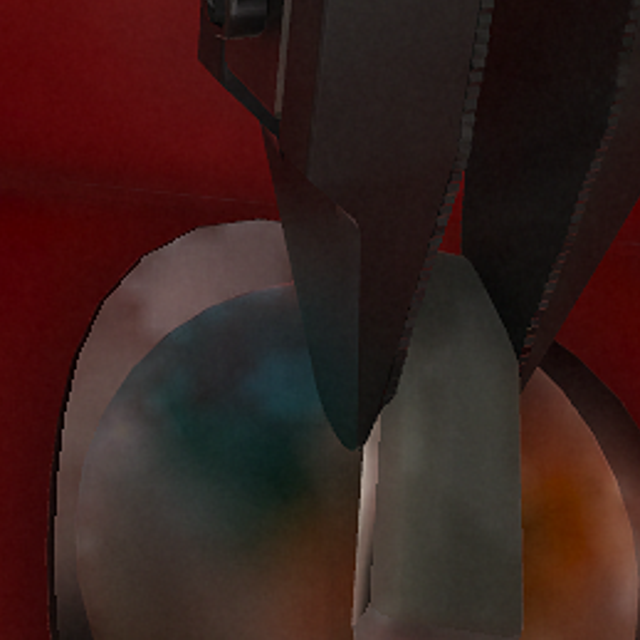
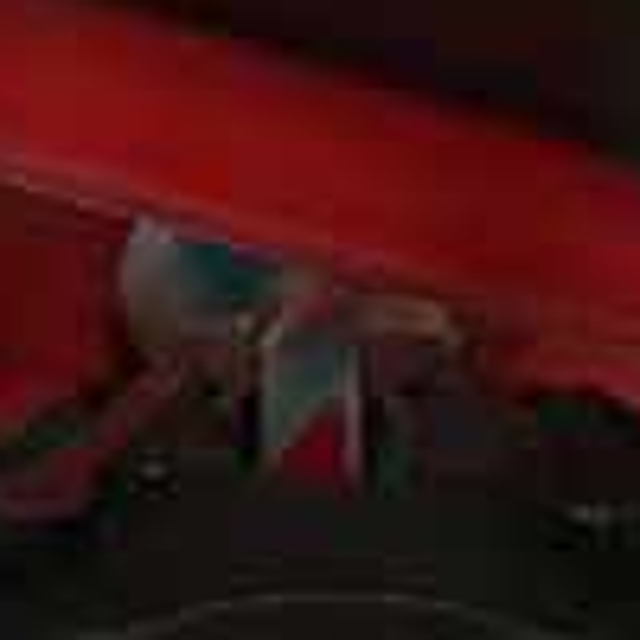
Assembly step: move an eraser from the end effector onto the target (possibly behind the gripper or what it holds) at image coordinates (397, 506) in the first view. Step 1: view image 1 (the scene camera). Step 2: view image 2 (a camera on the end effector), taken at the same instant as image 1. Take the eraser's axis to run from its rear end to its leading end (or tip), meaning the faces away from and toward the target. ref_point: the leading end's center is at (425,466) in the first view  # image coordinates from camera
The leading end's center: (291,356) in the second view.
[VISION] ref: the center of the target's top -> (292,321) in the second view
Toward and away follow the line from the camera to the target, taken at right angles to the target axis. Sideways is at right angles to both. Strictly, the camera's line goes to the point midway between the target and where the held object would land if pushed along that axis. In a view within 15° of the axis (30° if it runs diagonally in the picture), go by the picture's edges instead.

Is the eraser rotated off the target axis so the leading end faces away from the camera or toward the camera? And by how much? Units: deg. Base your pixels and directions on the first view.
1.3 deg away

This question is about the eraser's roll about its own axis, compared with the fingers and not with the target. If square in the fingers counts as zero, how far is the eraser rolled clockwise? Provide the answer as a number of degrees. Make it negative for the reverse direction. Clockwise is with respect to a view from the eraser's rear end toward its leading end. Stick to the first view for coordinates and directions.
27.1
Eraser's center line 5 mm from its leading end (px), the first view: (443,441)
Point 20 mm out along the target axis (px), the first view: (467,401)
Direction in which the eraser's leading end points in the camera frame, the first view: [-0.30, 0.63, 0.72]
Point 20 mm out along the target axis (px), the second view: (291,401)
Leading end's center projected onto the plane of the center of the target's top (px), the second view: (291,322)
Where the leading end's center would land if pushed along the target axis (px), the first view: (396,508)

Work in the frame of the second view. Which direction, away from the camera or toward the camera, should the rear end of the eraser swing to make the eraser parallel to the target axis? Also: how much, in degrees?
1.2 deg toward
